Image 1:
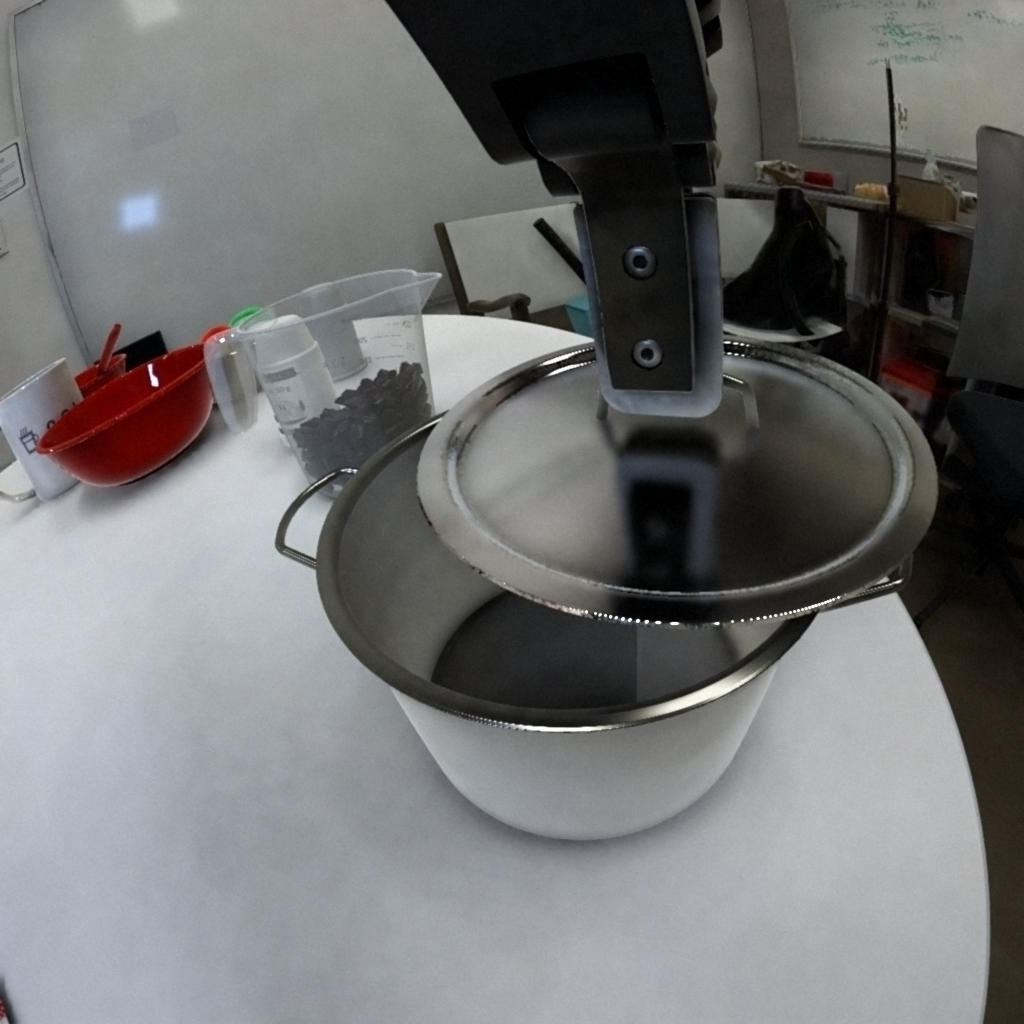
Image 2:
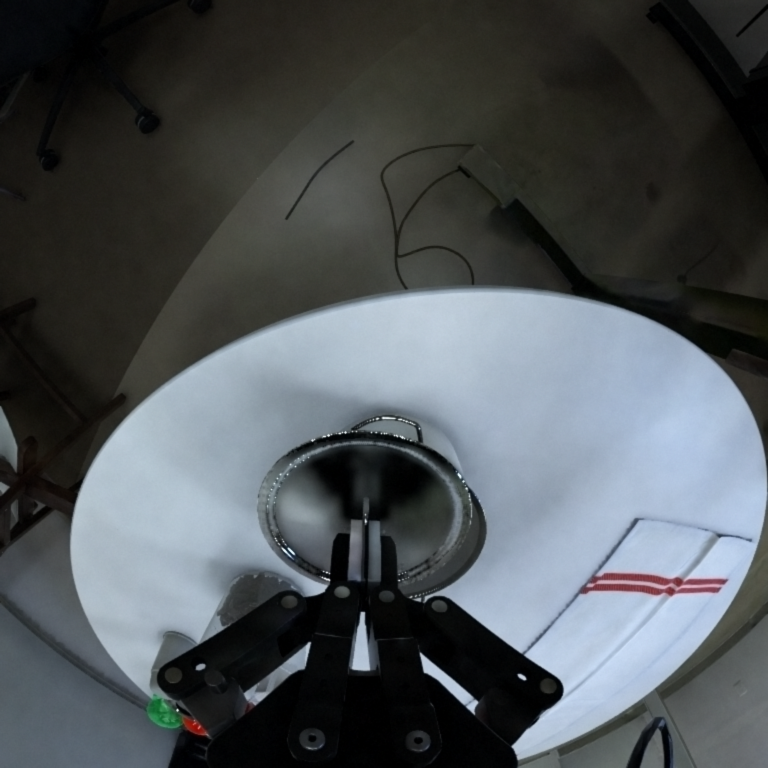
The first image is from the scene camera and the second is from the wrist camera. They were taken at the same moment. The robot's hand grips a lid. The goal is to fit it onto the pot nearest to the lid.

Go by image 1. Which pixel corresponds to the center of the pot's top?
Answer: (571, 485)
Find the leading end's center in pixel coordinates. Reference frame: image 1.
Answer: (676, 431)
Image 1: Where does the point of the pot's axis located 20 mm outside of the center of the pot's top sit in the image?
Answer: (562, 384)
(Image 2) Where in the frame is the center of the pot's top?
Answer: (392, 542)
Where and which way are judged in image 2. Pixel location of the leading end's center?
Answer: (363, 520)
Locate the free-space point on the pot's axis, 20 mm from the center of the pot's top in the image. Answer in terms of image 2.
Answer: (394, 570)
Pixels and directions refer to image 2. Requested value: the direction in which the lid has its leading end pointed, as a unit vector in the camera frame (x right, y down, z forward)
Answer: [-0.02, -0.36, 0.93]
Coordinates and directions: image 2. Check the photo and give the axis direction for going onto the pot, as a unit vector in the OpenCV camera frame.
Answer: [-0.02, -0.31, 0.95]
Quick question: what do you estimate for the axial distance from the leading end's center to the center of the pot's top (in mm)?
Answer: 5
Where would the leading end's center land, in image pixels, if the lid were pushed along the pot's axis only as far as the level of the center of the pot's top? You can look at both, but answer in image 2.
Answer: (364, 514)
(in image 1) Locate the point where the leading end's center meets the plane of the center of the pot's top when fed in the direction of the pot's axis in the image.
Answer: (675, 451)
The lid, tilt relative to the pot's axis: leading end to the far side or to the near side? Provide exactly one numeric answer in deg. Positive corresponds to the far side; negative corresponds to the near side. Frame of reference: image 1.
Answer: 0
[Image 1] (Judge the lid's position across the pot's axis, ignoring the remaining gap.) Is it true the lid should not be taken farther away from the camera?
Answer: Yes
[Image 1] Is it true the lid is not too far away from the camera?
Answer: No
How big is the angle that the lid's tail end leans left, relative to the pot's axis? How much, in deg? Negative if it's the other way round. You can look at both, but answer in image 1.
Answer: 3
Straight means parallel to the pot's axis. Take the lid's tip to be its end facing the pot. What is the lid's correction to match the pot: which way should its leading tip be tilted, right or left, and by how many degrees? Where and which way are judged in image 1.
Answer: Left, 3 degrees
